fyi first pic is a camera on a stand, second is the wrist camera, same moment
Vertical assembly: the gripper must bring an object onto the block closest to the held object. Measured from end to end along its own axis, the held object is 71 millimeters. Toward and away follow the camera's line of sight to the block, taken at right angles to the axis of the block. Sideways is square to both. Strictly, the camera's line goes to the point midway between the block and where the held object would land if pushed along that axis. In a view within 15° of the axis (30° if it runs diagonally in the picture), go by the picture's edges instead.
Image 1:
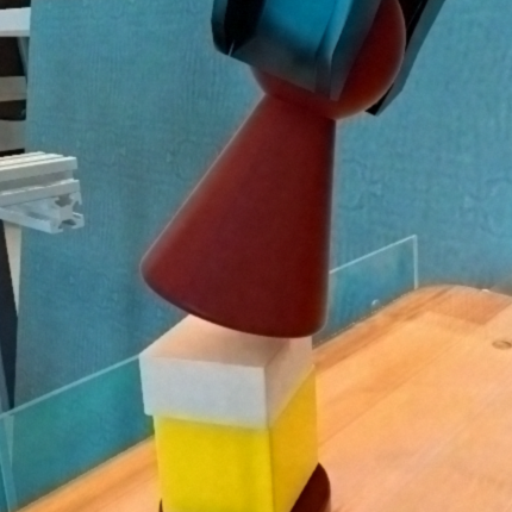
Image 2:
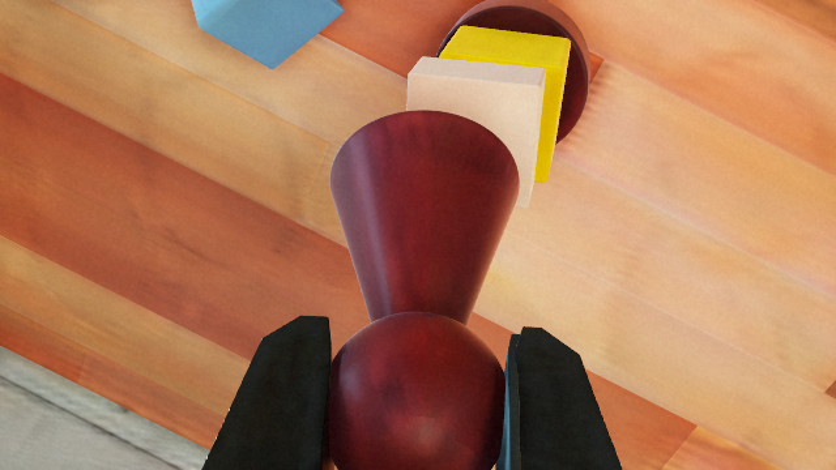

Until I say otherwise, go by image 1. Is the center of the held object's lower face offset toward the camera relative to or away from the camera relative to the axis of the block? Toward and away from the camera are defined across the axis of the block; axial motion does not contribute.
toward
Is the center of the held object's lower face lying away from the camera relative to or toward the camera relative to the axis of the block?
toward
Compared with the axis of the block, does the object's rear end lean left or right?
right
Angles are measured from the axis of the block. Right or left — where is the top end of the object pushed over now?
It is pushed over to the right.
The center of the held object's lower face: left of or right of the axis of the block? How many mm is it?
right, 1.4 mm
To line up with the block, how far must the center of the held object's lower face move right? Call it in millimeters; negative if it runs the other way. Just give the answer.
-1.4
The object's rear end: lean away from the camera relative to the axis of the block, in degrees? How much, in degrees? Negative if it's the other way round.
1
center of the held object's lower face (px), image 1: (234, 296)
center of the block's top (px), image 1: (230, 331)
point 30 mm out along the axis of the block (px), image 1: (221, 200)
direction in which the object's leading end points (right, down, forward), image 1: [-0.35, 0.93, 0.13]
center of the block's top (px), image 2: (469, 143)
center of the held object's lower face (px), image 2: (424, 181)
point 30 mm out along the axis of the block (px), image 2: (443, 198)
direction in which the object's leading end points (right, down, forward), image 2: [0.03, -0.72, 0.69]
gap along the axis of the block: 11.6 mm
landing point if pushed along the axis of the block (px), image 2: (435, 161)
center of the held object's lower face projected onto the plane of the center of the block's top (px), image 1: (238, 348)
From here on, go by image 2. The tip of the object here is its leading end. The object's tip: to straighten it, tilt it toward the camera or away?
Away, by 15°.
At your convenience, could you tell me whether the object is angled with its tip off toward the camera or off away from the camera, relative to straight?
Toward
